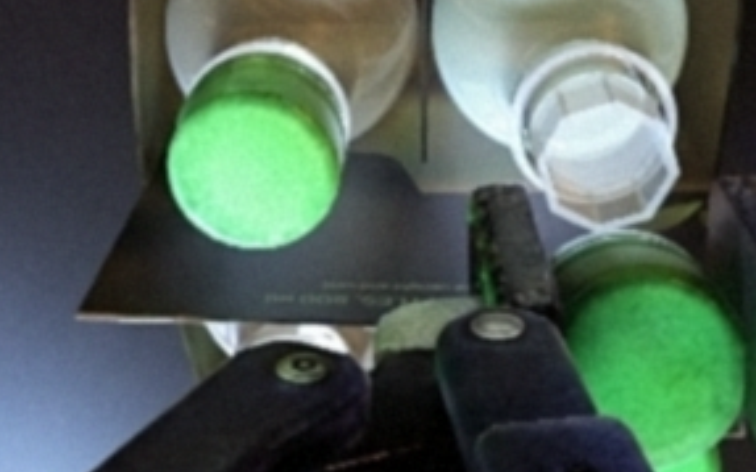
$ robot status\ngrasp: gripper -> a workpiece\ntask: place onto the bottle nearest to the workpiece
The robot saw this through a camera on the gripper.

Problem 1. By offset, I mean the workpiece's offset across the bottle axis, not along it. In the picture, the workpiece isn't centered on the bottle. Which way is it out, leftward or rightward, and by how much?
Leftward, 5 mm
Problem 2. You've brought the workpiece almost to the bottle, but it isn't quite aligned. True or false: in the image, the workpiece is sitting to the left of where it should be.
True
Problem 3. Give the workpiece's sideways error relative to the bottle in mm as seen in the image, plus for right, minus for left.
-5 mm
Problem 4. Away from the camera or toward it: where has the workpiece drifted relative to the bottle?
Away from it
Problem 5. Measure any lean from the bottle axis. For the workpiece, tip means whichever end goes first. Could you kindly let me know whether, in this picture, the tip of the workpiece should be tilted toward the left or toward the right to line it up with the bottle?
The tip should be tilted toward the right.
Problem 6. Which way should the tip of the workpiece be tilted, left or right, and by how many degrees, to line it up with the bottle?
Right, 5 degrees
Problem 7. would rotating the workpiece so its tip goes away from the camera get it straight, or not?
no
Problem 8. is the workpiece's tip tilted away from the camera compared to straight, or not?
yes
